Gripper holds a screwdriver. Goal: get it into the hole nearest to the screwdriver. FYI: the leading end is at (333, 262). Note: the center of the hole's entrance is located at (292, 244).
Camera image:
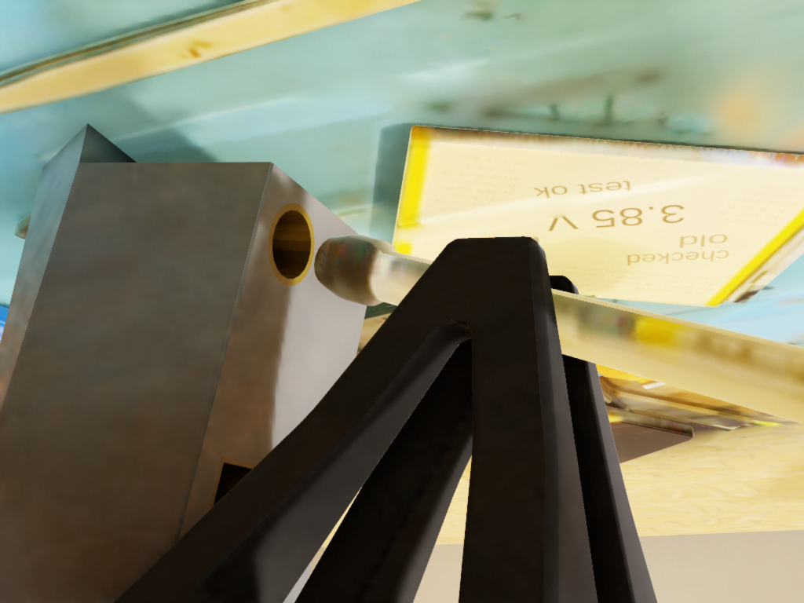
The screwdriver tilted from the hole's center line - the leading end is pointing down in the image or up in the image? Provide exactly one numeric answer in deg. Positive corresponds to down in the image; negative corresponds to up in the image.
-8
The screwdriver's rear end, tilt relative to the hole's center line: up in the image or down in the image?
down
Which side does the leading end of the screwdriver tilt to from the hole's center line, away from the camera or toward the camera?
away
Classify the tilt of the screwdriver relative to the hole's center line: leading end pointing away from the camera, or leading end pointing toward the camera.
away
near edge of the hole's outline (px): (272, 243)
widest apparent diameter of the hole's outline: 69 px
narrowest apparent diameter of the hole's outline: 39 px
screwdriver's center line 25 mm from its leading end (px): (441, 290)
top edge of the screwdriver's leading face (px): (337, 234)
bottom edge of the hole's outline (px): (290, 279)
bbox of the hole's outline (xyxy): [272, 210, 311, 278]
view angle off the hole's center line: 56°
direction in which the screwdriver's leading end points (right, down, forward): [-0.72, -0.21, 0.66]
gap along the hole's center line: 8.9 mm
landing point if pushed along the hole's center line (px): (290, 259)
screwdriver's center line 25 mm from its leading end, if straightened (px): (466, 269)
